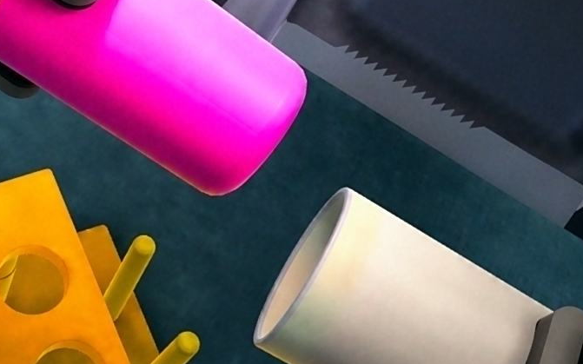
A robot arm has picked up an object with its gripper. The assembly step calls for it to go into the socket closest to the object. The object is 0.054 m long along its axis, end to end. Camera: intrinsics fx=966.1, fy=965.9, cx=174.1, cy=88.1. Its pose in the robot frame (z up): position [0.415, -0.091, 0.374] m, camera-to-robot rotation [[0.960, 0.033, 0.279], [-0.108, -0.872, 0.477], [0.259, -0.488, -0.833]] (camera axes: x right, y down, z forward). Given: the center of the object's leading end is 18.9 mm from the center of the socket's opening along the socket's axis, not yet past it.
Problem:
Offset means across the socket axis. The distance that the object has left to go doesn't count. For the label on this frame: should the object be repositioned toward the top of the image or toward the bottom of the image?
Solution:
Bottom

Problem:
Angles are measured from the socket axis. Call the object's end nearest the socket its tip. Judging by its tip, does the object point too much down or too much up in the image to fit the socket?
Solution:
down

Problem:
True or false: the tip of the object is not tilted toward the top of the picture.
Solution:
True

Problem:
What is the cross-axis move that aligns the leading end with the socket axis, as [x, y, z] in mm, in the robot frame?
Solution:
[-4.8, -7.2, -18.9]

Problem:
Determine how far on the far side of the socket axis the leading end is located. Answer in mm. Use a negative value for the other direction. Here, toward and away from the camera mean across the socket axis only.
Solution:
-11.8

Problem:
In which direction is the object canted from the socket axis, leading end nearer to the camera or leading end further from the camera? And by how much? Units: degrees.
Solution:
7° further

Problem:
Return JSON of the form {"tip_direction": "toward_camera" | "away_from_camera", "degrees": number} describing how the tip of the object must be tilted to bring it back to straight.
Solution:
{"tip_direction": "toward_camera", "degrees": 7}

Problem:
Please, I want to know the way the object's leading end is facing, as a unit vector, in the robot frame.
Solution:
[0.81, -0.57, -0.14]
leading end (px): (267, 140)
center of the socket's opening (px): (299, 264)
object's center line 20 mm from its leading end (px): (181, 77)
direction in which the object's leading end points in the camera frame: [0.80, 0.59, 0.08]
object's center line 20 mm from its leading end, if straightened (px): (175, 85)
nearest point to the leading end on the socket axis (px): (218, 214)
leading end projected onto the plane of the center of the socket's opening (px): (354, 192)
